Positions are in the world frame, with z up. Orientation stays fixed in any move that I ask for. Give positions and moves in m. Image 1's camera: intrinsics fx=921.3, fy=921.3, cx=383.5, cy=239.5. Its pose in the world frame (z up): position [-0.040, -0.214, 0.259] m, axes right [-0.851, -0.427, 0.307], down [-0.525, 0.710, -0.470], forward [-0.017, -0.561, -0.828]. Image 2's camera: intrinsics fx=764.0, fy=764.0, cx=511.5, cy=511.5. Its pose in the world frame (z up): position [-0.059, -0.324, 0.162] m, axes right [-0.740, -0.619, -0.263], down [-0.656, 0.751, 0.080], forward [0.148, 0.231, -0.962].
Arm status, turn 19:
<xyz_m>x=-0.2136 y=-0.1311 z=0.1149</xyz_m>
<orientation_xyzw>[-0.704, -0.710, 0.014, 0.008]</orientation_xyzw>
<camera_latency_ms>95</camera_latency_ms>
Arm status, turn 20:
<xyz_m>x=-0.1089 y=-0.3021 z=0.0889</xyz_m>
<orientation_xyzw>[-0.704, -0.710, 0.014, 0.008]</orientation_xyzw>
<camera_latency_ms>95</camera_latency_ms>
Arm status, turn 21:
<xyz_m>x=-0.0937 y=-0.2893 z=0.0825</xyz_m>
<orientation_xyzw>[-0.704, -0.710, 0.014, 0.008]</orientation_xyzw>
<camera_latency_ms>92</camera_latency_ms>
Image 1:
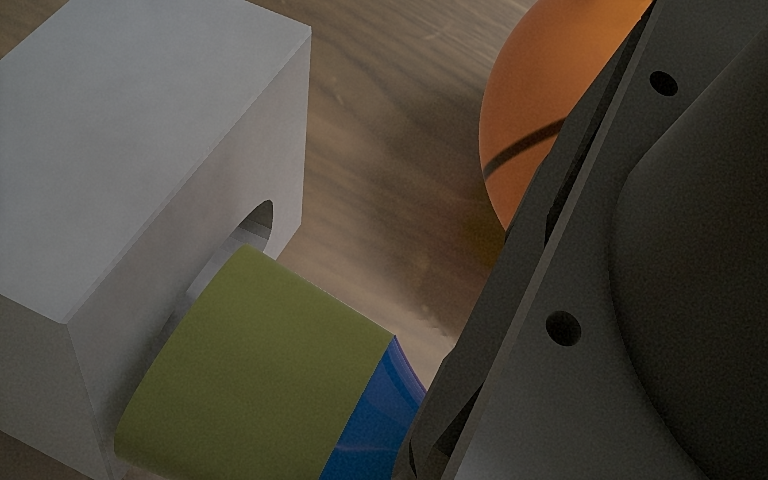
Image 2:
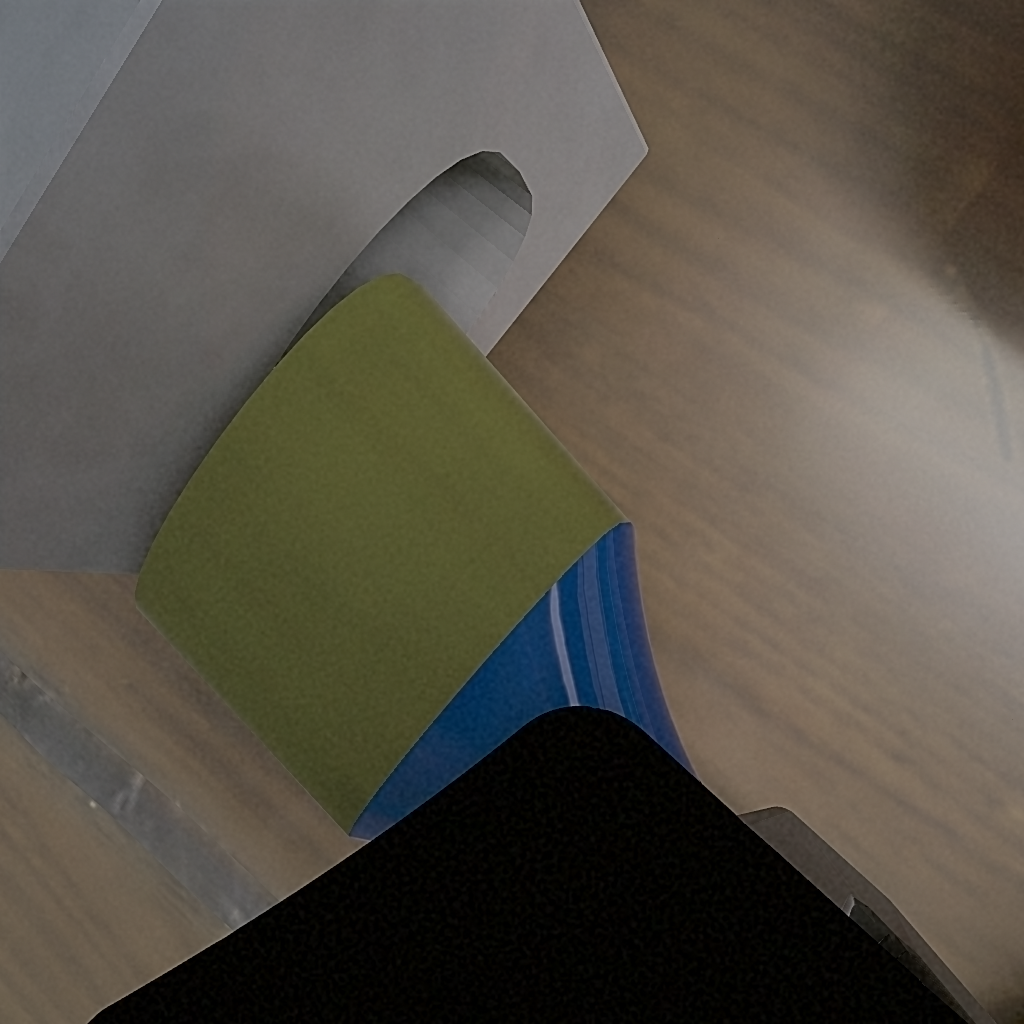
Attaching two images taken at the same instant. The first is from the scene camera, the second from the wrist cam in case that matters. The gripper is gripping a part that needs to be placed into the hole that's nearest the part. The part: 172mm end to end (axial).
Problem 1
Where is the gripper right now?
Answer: x=-0.0937 y=-0.2893 z=0.0825
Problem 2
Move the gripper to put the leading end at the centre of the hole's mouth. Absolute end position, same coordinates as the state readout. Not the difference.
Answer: x=-0.0909 y=-0.3067 z=0.0742
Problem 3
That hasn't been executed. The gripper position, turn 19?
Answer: x=-0.2136 y=-0.1311 z=0.1149
